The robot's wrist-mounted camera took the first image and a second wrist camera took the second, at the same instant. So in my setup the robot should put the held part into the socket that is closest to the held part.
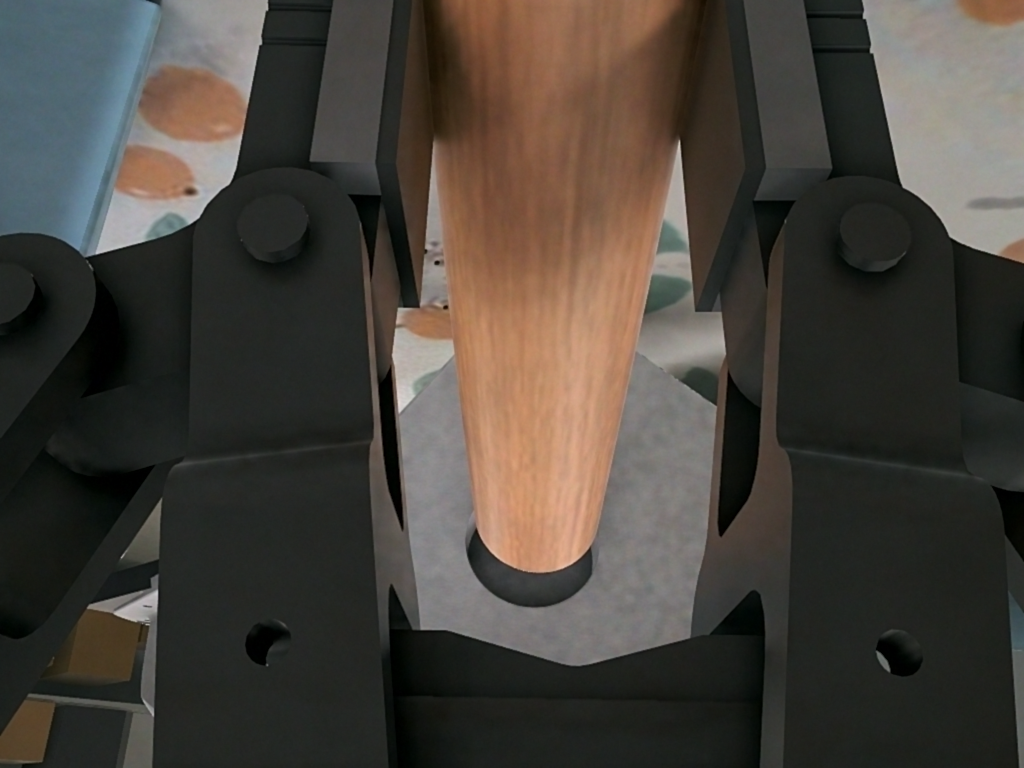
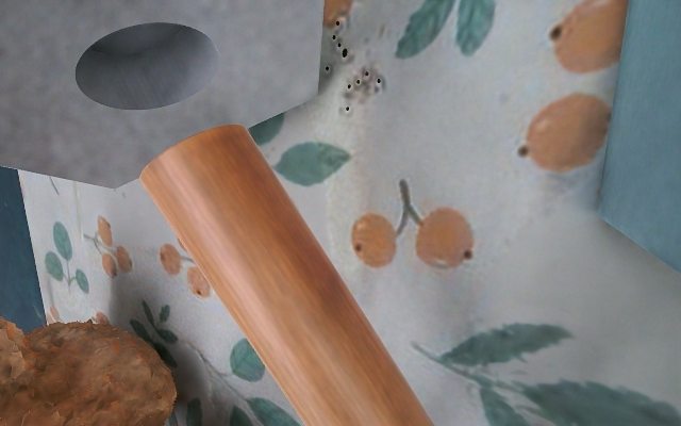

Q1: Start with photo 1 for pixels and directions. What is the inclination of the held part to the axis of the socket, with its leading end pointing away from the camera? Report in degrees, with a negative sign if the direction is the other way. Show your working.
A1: Leading end at (536, 514)
50 mm back along its center line: (543, 387)
If it were straight, that would be at (550, 421)
The difference has a component of 33.9 px away from the camera
At about 5.72 px/mm, that's 33.9 / 5.72 = 5.9 mm
Its tail end leans asin(5.9 / 50) = 7° that way, so its leading end points toward the camera
Answer: -7

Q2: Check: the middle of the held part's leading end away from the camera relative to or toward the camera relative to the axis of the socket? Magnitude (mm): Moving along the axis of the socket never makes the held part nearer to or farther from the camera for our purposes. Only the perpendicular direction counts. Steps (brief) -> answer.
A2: Photo 1: leading end at (536, 514), socket at (532, 540)
Photo 2: leading end at (196, 154), socket at (155, 73)
Let g be the gap along the axis, d the offset away from photo 1's camera, and s the offset to the right in photo 1
s ≈ 0.1 mm
In photo 1 it looks 5.5 mm out along the axis: 0.27 g + 0.96 d = 5.5
In photo 2 it looks 17.6 mm out along the axis: 0.84 g + 0.41 d + 0.36 s = 17.6
Solving: g = 21.0 mm, d = -0.2 mm
Answer: toward, 0.2 mm
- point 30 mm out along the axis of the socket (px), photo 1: (538, 500)
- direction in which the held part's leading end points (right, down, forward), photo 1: [0.00, 0.53, 0.85]
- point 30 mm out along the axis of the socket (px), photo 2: (214, 188)
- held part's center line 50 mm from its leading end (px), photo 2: (311, 329)
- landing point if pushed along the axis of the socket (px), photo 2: (154, 73)
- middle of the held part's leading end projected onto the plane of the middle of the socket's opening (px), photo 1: (532, 541)

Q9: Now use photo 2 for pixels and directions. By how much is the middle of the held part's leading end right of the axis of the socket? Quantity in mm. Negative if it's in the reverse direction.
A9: -0.2
